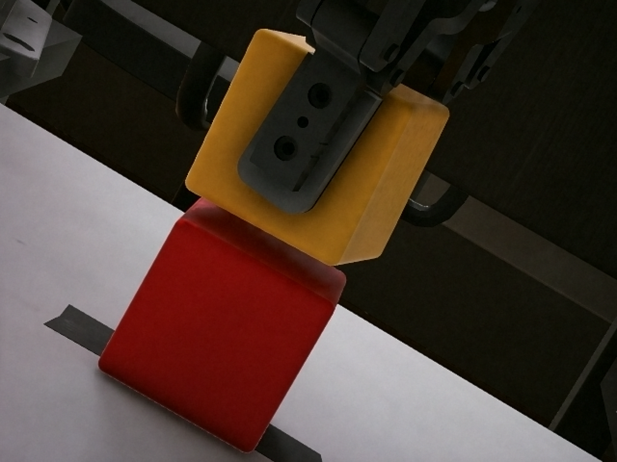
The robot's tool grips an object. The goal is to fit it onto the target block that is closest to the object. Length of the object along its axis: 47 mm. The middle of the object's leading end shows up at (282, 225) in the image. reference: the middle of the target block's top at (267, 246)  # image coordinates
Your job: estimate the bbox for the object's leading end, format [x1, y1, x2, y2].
[180, 185, 378, 269]
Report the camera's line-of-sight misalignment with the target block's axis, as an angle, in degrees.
78.4°
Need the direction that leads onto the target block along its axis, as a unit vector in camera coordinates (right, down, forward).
[-0.49, 0.85, 0.18]
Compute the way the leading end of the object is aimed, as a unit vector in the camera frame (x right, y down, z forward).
[-0.43, 0.89, 0.16]
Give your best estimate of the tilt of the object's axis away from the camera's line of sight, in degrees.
80.5°
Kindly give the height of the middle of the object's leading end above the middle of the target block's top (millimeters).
7 mm
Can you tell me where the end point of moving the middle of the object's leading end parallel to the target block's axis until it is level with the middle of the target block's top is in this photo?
(271, 245)
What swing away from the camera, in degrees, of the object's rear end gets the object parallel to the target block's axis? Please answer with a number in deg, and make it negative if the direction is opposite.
-1.3
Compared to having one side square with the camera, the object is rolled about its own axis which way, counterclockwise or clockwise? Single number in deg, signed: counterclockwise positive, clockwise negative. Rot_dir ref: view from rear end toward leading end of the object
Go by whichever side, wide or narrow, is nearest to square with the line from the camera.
-14.9
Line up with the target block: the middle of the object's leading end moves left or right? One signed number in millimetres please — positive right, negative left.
-1
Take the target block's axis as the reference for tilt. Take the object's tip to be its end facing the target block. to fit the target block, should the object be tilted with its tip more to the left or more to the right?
left
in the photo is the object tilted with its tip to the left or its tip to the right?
right
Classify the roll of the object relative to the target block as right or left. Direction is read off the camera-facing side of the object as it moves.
Left
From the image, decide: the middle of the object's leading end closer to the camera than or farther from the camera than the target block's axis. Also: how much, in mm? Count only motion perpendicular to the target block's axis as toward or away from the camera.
Farther, 4 mm
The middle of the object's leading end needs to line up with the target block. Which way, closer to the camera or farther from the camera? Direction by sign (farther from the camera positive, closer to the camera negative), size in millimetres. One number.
-4
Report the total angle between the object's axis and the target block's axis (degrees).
4.0°
